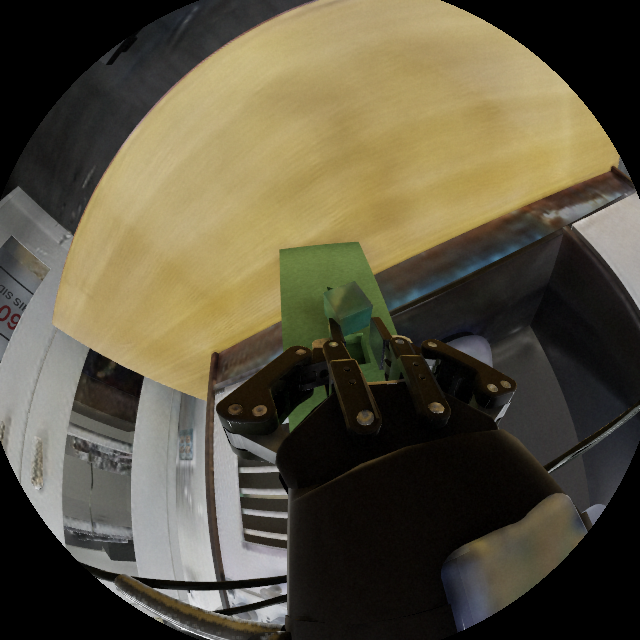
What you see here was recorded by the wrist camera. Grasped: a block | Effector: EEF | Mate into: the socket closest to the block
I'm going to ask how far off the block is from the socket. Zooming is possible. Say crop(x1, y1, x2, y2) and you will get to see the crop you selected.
crop(290, 280, 400, 390)
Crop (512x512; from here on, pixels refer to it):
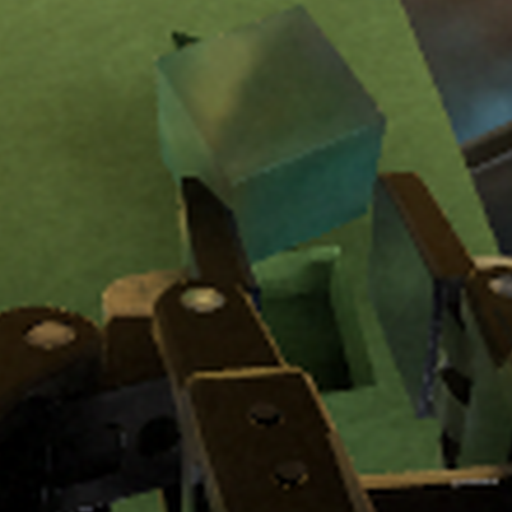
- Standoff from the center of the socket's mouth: 16.4 mm
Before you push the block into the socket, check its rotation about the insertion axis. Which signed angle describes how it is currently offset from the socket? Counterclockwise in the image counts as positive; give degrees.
+16°
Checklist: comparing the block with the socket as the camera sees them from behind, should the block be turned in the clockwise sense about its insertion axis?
Yes
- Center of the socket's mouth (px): [277, 324]
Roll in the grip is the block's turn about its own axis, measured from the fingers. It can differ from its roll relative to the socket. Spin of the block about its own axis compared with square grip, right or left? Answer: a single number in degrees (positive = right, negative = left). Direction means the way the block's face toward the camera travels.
22
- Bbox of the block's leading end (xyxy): [160, 103, 369, 275]
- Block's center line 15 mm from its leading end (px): [266, 129]
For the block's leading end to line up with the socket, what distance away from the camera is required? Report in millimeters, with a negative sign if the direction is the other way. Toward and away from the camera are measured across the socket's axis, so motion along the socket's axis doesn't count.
-16.1
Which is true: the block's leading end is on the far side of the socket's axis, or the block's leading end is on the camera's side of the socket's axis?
Far side
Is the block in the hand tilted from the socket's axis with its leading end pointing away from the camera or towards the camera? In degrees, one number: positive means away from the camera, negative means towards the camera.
3
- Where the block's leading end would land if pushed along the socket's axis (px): [257, 241]
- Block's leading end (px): [263, 185]
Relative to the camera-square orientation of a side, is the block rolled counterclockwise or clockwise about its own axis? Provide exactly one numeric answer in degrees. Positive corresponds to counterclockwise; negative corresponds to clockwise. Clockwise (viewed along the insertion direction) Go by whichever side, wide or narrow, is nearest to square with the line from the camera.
31
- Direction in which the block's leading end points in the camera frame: [0.06, 0.56, 0.83]
